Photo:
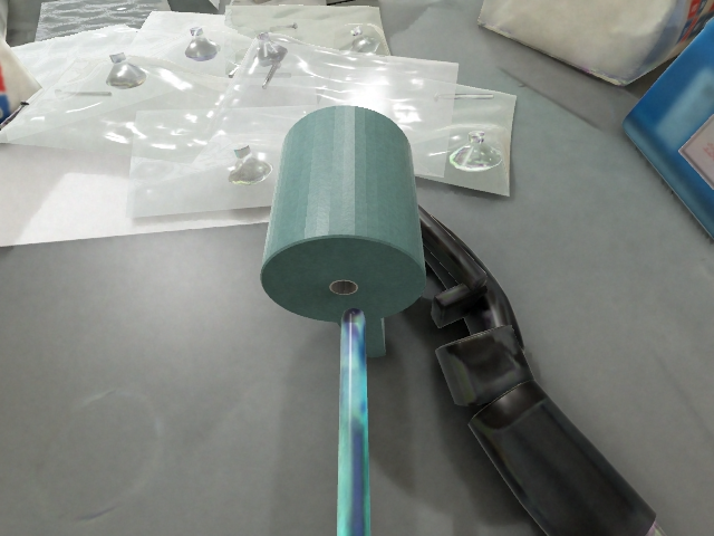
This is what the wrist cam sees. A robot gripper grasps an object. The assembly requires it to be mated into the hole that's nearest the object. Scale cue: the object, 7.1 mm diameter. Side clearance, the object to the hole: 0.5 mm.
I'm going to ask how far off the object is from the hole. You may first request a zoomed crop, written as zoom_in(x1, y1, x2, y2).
zoom_in(270, 280, 430, 440)
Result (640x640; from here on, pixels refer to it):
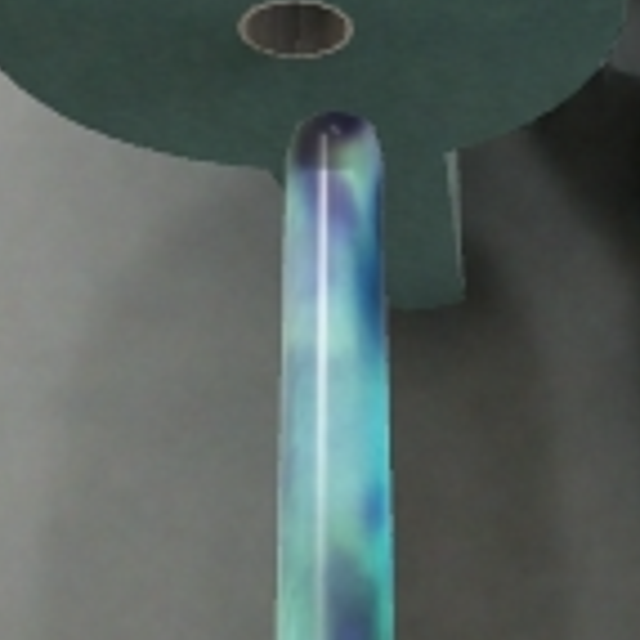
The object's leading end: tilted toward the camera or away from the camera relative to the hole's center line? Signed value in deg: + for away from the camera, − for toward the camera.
5
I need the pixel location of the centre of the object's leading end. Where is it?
[333, 130]
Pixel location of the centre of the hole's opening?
[296, 29]
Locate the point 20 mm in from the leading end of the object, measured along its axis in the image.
[334, 381]
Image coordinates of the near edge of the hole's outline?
[295, 1]
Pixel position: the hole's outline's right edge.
[347, 30]
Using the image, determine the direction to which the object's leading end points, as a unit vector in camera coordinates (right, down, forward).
[-0.01, -0.78, 0.63]
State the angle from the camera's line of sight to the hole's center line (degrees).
59°
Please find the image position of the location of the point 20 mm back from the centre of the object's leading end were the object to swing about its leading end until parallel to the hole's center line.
[331, 391]
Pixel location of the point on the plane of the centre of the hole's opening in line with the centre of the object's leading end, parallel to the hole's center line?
[334, 27]
